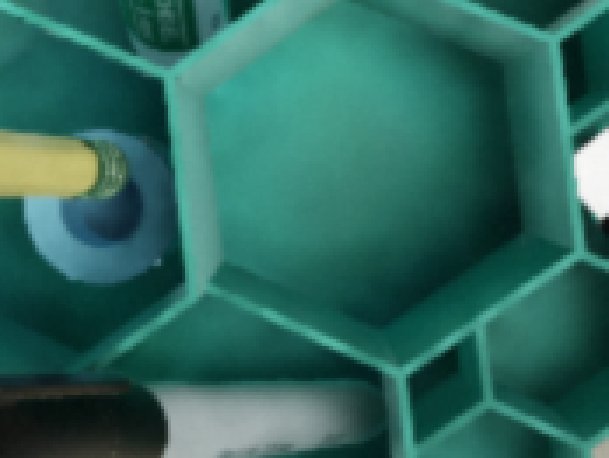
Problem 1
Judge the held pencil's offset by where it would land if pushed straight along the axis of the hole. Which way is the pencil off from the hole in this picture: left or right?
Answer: right
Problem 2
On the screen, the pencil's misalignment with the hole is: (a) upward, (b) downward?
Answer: (a) upward
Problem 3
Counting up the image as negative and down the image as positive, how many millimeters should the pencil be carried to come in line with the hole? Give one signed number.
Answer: +6.1 mm
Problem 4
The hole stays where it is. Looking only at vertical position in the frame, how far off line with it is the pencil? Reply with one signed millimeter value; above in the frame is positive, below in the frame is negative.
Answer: +6.1 mm
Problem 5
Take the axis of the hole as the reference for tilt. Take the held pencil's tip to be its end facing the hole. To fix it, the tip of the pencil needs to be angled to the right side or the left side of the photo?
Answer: It needs to be angled to the left side.
